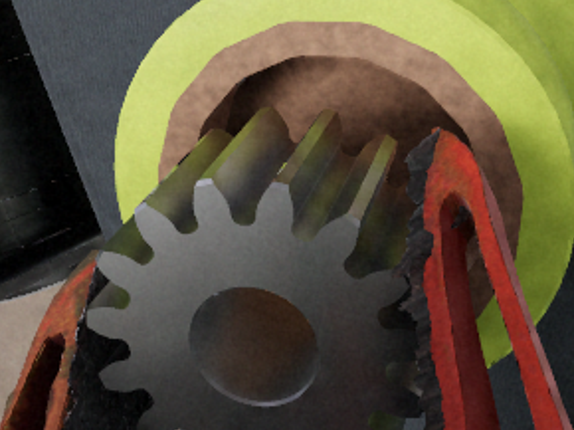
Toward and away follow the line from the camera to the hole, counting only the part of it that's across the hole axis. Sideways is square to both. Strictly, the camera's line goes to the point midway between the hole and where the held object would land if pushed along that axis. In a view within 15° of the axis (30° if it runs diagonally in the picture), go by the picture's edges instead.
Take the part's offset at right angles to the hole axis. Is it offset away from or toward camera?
Away
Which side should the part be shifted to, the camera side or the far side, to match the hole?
The camera side, 5.1 mm.
